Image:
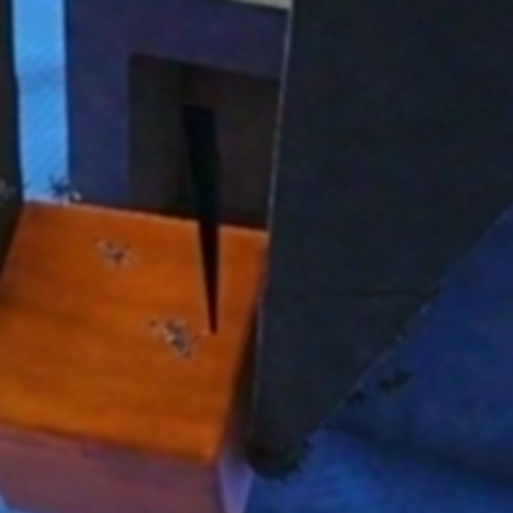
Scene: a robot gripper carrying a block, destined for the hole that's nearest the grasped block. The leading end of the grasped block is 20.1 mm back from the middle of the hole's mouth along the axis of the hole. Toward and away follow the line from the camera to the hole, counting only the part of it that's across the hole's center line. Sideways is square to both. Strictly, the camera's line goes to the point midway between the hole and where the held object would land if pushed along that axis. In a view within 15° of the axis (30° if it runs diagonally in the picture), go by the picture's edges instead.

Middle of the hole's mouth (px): (238, 180)
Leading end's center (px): (160, 275)
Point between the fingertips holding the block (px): (133, 380)
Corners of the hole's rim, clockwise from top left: (128, 50), (366, 96), (345, 305), (128, 251)
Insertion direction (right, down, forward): [0.52, -0.60, 0.61]
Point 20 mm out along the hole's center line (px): (162, 275)
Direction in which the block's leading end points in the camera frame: [0.30, -0.90, 0.32]
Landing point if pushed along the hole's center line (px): (236, 179)
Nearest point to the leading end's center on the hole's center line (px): (162, 275)

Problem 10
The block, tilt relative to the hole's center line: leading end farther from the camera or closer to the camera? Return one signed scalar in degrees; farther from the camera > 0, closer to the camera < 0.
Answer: -19.0

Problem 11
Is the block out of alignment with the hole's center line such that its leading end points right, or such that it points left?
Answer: Left

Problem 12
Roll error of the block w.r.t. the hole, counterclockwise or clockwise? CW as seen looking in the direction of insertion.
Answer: Clockwise

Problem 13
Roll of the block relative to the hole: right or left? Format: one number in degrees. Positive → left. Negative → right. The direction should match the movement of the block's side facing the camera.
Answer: -2.6

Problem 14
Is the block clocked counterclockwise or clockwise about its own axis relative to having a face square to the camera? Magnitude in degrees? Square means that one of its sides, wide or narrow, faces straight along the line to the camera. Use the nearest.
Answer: Counterclockwise, 13.3°
